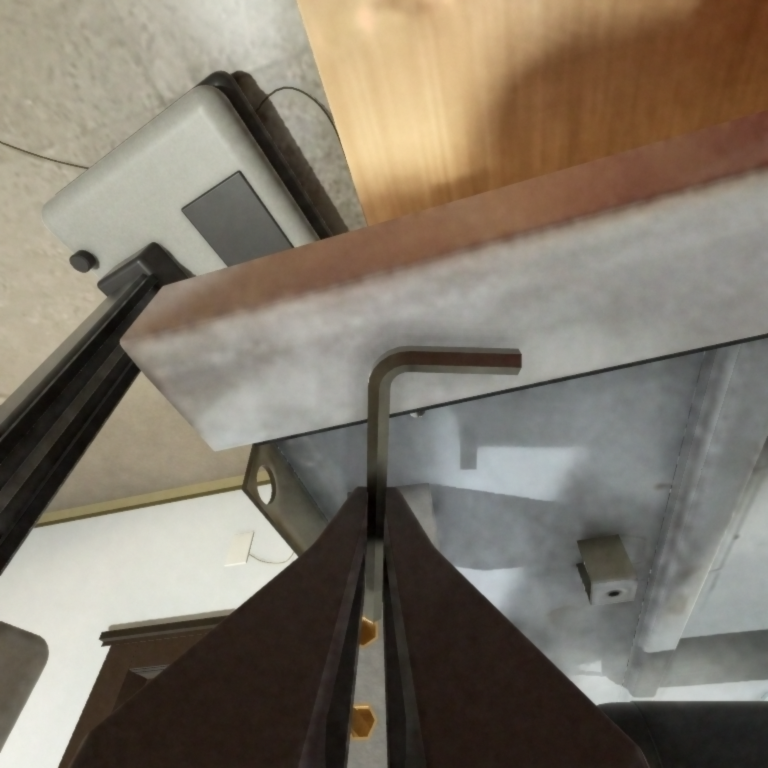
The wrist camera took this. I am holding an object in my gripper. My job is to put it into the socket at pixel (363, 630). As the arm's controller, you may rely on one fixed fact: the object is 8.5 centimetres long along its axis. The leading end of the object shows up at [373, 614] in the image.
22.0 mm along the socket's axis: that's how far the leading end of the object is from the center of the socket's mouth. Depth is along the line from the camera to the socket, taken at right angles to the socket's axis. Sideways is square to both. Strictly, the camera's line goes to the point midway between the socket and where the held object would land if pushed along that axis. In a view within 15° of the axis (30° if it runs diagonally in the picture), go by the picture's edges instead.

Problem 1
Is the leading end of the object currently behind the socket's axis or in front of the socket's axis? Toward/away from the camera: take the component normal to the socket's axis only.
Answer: in front
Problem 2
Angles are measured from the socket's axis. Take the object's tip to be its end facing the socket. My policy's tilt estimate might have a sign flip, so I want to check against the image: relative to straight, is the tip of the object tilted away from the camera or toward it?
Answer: The tip is tilted toward the camera.
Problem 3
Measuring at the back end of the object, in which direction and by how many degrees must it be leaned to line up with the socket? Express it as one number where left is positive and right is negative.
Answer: +16°
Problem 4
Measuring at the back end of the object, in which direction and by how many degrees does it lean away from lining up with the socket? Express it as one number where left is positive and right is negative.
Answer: -16°
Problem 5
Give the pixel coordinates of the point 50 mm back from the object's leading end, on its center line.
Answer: [379, 480]
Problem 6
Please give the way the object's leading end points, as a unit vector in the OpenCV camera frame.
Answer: [-0.04, 0.88, 0.47]
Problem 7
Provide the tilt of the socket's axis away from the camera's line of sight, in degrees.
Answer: 24°
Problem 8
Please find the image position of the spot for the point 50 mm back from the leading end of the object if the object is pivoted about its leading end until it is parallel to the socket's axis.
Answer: [330, 517]
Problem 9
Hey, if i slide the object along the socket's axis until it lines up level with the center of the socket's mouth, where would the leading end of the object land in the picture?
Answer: [386, 643]
